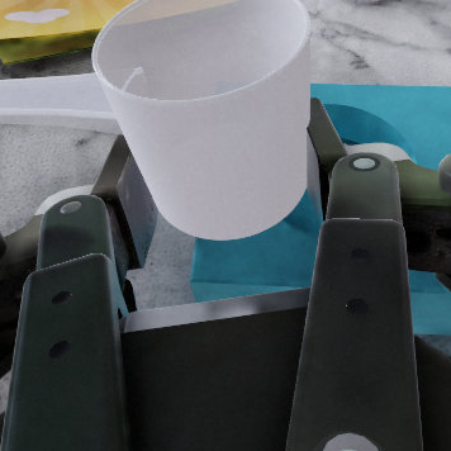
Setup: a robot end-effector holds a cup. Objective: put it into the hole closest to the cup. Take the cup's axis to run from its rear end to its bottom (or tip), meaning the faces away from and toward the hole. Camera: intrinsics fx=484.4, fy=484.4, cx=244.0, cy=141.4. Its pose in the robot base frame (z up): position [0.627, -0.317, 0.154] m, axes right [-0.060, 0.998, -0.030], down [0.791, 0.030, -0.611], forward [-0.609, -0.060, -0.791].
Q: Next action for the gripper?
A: Swing the cup's rear end 5.6° right and 5.8° towards the camera, pivoting on its bottom. Shift the cup 29.9 mm right and 10.5 mm away from the camera. Then slide it straight in.

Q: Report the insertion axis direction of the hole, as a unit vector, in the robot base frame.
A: [0.00, 0.00, -1.00]

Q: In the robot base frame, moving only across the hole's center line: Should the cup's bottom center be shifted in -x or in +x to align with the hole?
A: -x

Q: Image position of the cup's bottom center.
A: [230, 175]

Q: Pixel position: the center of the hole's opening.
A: [334, 164]

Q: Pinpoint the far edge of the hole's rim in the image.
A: [333, 103]

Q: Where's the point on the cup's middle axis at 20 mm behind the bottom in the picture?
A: [219, 124]

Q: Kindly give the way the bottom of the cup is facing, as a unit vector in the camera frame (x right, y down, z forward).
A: [0.12, 0.69, 0.71]

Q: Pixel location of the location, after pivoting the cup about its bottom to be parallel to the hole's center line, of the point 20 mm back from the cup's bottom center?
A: [226, 130]

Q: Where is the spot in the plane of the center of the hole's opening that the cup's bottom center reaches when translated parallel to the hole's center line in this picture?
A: [231, 187]
